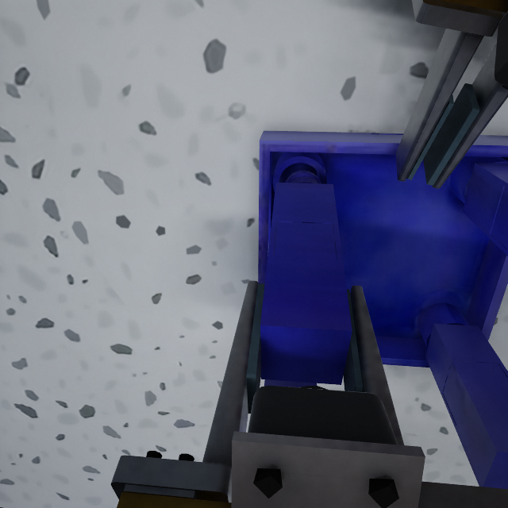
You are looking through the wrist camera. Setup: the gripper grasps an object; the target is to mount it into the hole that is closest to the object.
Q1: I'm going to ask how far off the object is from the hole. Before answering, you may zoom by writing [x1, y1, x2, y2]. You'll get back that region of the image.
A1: [210, 110, 370, 270]
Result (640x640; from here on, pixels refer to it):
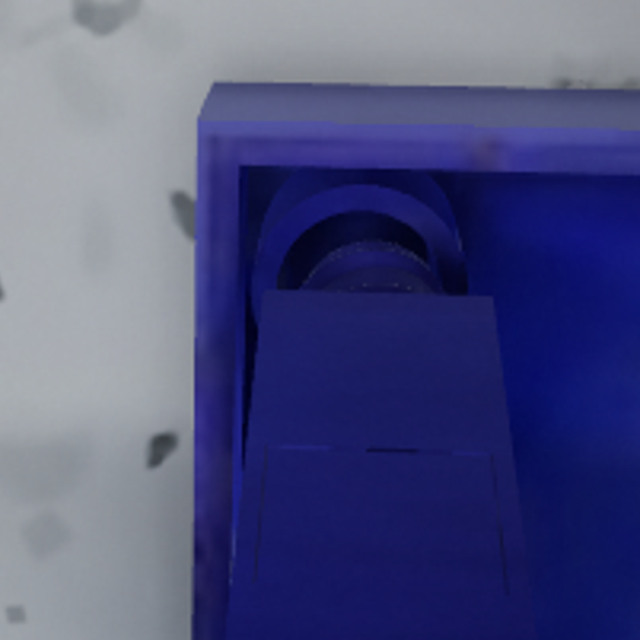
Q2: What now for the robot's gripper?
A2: Tilt the object's rear end 11 degrees toward the viewer, pivoting on its leading end. Move the object 1.8 mm to the left. Then push it straight in.
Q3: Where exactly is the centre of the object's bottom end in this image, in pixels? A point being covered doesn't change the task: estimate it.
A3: (370, 302)
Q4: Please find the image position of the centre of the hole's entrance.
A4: (358, 292)
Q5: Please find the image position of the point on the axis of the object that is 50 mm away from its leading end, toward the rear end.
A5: (371, 494)
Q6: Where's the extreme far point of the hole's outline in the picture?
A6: (360, 371)
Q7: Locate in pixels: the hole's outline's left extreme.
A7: (275, 296)
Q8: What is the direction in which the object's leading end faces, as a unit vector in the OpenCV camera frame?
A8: [0.09, -0.61, 0.79]
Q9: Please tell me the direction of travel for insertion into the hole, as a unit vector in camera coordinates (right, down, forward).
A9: [0.10, -0.45, 0.89]
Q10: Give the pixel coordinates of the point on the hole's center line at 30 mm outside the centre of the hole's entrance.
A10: (359, 358)
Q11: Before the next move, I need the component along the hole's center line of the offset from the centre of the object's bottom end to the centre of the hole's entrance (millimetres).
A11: 4.8 mm
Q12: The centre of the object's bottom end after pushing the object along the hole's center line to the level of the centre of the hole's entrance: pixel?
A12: (370, 292)
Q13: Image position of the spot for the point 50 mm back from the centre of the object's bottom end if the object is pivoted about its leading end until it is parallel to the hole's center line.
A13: (375, 426)
